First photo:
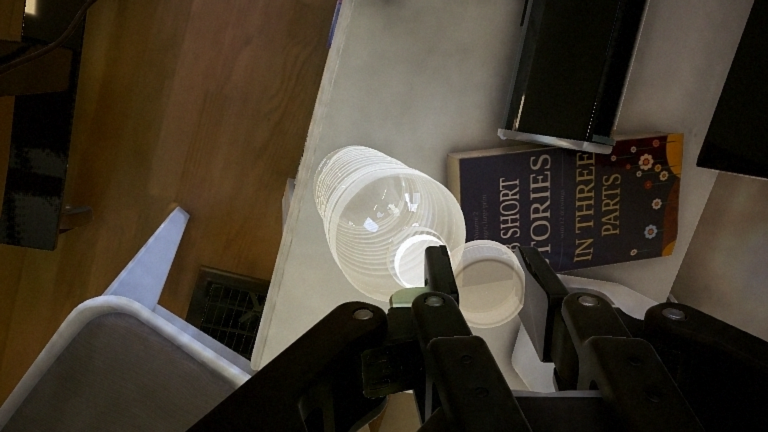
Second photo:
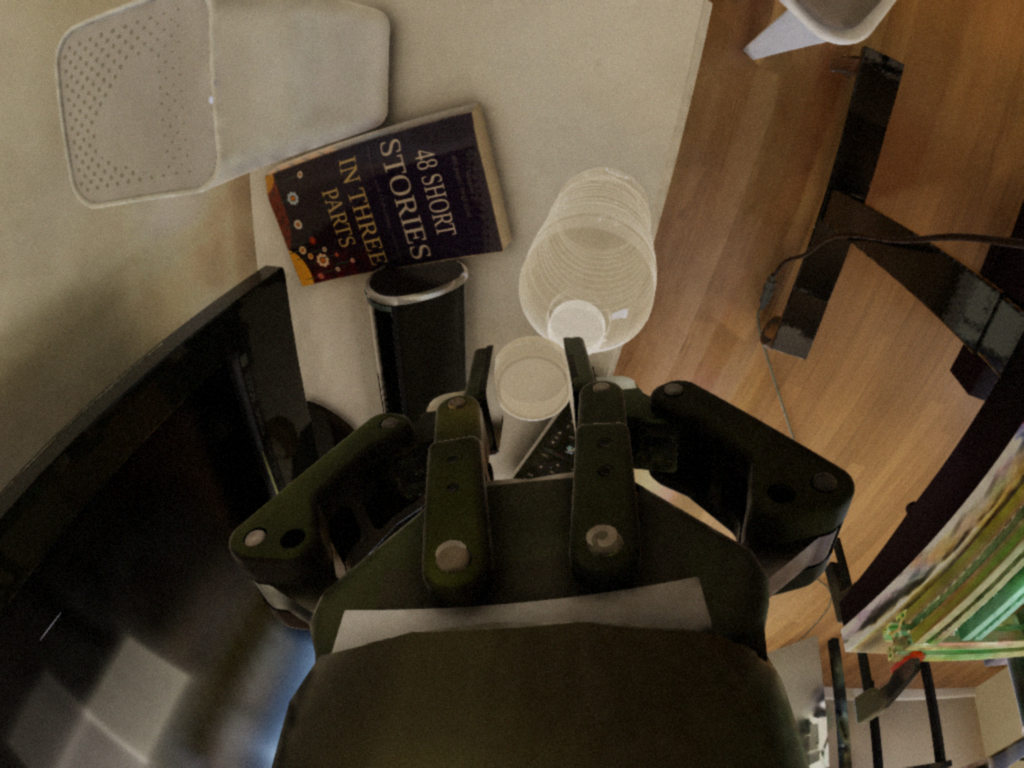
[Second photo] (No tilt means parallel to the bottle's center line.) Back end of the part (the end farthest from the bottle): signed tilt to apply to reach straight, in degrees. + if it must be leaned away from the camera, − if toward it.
9°
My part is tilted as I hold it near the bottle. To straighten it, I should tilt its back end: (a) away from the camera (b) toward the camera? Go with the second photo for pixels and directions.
a
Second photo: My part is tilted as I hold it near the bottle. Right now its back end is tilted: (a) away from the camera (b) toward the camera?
b
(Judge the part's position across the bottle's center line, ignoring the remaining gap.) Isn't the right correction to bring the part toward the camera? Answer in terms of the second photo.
Yes
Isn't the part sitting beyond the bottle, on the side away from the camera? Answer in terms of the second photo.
Yes
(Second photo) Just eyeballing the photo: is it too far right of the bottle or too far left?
It's too far left.
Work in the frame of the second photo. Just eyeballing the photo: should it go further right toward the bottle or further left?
It should go further right.
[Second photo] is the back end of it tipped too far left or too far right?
right
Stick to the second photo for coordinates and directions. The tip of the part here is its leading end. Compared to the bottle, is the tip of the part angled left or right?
Left.
